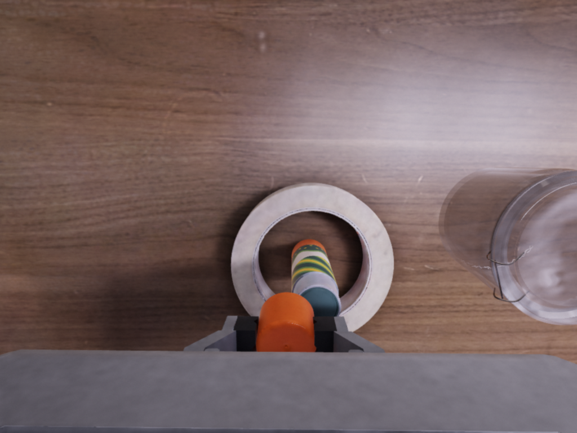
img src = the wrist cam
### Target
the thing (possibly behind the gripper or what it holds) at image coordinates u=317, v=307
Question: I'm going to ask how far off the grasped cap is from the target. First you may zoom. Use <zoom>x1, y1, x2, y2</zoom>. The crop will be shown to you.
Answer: <zoom>210, 230, 400, 420</zoom>
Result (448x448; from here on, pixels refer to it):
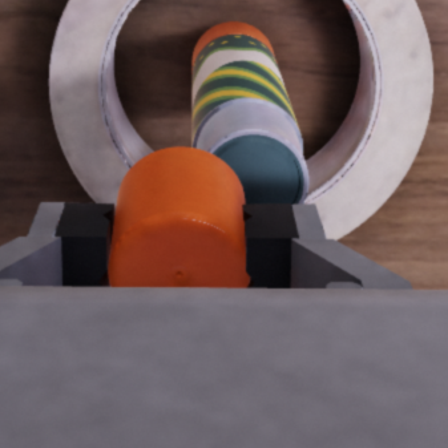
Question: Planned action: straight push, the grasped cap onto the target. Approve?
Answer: No. Swing the grasped cap's rear end 8° nearer to the camera, pivoting on its leading end. Shift the grasped cap 1.55 cm to the right. Then slide it straight on.
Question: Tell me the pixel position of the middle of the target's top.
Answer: (252, 183)
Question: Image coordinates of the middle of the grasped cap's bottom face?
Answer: (181, 203)
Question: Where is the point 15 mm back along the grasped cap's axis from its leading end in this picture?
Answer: (180, 246)
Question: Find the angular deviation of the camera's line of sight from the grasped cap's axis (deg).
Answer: 33°
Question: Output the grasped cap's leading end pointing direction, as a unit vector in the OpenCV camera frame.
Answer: [0.01, -0.31, 0.95]
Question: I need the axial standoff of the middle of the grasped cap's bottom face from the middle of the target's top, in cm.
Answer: 0.77 cm
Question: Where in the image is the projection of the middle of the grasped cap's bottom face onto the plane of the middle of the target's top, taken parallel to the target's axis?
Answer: (181, 187)
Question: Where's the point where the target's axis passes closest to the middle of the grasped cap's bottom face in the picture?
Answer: (255, 198)
